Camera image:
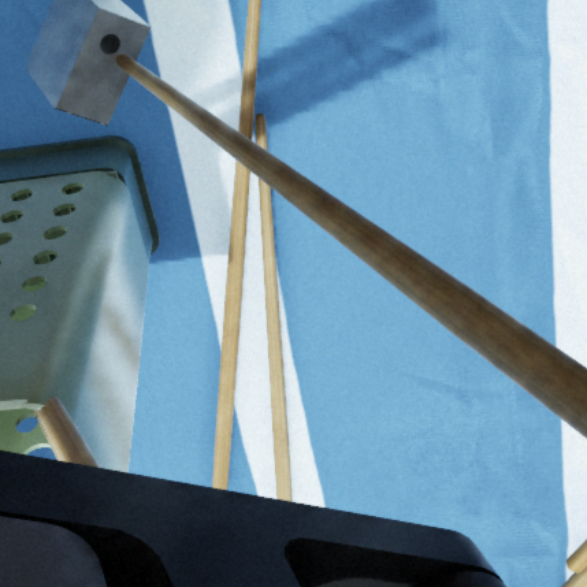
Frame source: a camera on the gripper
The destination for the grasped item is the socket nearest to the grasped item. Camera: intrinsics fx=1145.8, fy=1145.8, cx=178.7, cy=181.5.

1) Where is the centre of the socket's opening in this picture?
[110, 44]

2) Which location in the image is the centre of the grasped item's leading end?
[119, 58]

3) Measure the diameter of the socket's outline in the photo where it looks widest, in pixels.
21 px

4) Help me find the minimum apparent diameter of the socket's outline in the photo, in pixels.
19 px

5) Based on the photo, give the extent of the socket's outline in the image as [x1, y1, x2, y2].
[100, 34, 120, 54]

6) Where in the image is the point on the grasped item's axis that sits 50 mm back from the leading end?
[188, 109]

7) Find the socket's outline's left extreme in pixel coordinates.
[100, 45]

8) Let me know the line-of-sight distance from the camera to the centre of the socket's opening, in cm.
32.4 cm

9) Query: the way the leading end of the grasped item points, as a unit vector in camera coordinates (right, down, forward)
[-0.38, -0.34, 0.86]

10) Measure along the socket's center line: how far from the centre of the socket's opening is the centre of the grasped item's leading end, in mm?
2.4 mm

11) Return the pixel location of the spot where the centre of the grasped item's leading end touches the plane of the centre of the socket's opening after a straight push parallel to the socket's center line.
[117, 56]

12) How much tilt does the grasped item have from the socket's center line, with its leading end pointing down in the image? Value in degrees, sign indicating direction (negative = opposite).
3

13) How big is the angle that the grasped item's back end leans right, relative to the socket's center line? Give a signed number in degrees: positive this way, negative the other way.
2

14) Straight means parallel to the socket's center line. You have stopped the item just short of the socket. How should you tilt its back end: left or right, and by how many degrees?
Left, 2°

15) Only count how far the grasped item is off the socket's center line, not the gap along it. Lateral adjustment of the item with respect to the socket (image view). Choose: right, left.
Left

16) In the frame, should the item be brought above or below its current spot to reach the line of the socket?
Above

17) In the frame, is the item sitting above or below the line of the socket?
Below
